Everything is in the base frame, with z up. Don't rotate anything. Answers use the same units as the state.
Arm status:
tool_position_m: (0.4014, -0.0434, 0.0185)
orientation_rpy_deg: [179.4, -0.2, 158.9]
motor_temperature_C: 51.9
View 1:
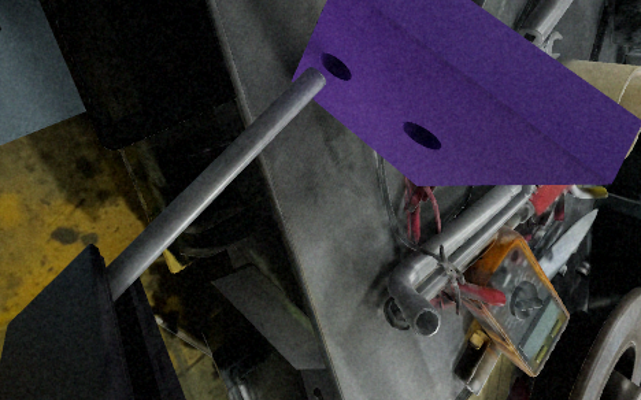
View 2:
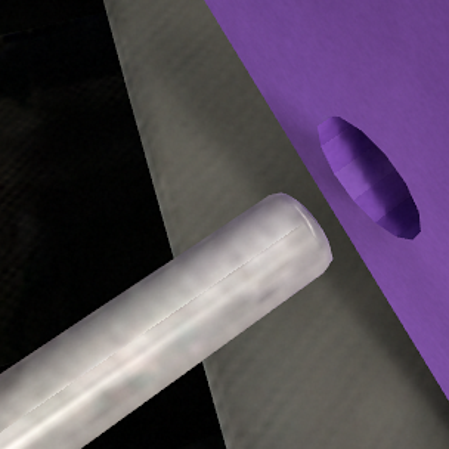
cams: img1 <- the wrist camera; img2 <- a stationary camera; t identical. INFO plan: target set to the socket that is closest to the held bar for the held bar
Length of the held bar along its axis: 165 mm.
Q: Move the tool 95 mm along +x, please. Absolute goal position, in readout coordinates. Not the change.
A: (0.4964, -0.0434, 0.0185)
